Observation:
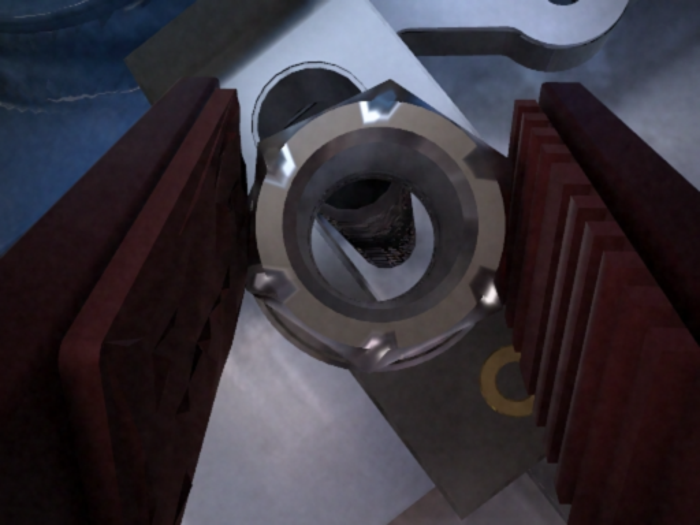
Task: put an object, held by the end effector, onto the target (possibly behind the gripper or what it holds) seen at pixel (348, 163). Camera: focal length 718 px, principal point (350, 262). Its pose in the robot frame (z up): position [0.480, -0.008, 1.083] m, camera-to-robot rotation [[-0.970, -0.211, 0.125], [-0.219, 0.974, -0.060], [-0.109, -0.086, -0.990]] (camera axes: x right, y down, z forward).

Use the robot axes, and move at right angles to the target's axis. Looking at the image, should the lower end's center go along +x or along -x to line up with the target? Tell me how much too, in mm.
5.8 mm +x
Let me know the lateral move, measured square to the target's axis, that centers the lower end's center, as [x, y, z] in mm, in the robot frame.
[5.8, -9.8, 0.0]
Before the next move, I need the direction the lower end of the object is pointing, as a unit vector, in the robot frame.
[0.12, -0.04, -0.99]
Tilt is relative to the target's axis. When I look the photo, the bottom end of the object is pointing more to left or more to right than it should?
left
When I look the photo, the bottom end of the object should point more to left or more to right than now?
right
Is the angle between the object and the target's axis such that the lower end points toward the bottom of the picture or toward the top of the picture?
Up
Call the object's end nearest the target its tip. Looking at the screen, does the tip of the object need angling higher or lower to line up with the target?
Lower
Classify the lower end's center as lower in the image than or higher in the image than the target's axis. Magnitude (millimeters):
10.9 mm lower
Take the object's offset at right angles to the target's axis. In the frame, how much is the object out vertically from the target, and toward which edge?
10.9 mm, toward the bottom edge
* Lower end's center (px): (372, 240)
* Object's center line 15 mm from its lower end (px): (376, 231)
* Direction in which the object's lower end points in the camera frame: [0.00, 0.03, 1.00]
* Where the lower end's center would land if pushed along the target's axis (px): (375, 244)
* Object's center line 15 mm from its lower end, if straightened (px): (361, 223)
